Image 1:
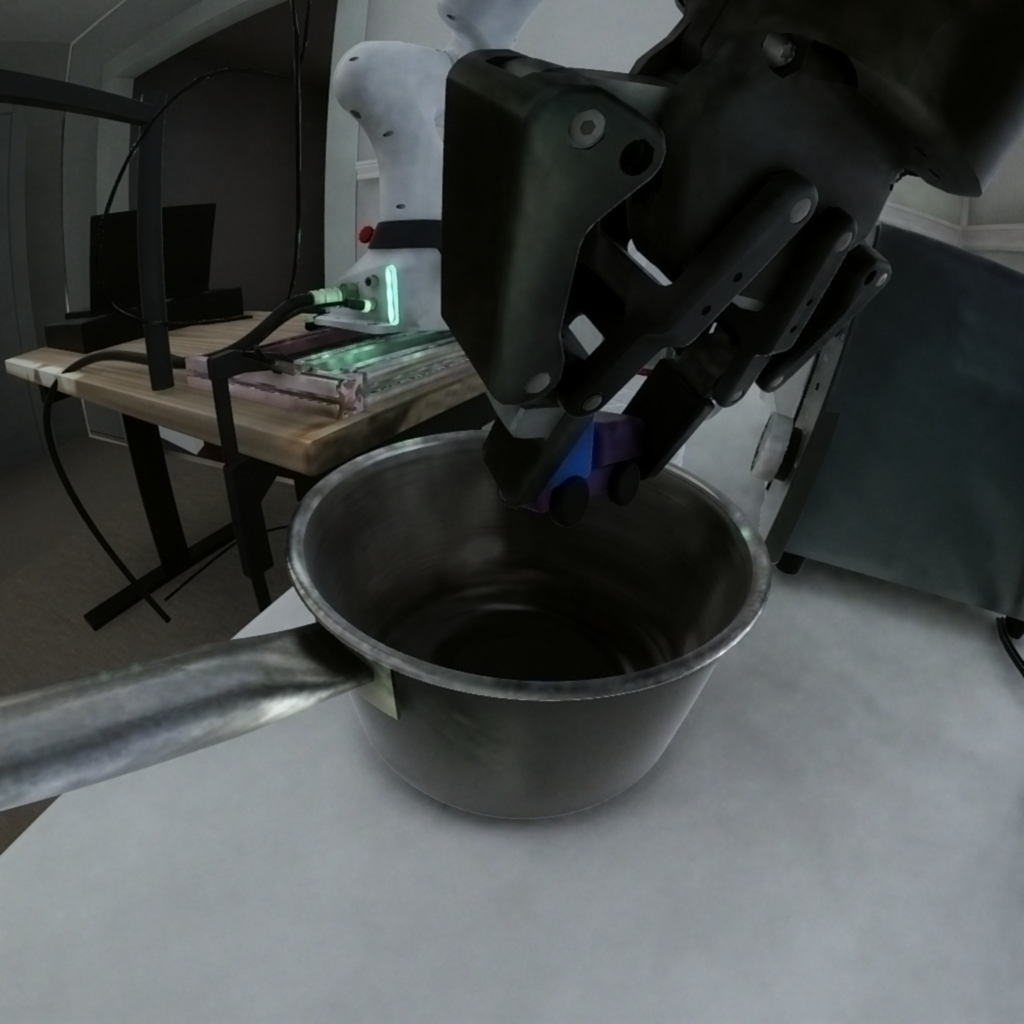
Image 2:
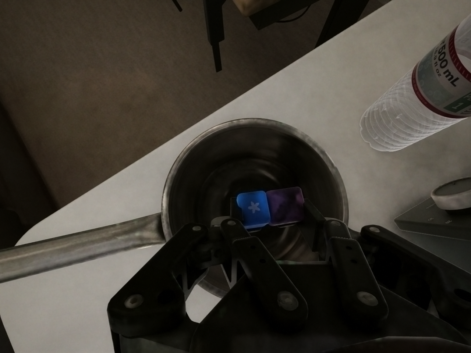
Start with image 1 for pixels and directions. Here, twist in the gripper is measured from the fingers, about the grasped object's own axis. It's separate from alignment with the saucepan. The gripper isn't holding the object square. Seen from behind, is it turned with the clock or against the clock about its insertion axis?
It's turned against the clock.

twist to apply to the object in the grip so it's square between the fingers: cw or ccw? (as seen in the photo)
cw

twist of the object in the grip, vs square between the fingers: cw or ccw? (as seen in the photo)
ccw

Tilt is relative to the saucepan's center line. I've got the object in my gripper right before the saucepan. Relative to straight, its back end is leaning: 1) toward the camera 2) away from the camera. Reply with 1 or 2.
2

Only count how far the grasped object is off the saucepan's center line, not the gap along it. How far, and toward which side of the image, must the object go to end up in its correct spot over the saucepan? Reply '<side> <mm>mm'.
left 11.6mm

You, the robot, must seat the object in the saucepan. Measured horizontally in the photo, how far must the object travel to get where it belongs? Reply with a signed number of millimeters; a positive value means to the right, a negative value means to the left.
-11.6 mm

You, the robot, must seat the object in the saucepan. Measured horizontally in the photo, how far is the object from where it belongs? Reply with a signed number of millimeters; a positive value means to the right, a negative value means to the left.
+11.6 mm

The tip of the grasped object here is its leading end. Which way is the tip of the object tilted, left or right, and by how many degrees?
Right, 2.9 degrees

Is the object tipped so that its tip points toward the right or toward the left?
Its tip points toward the right.
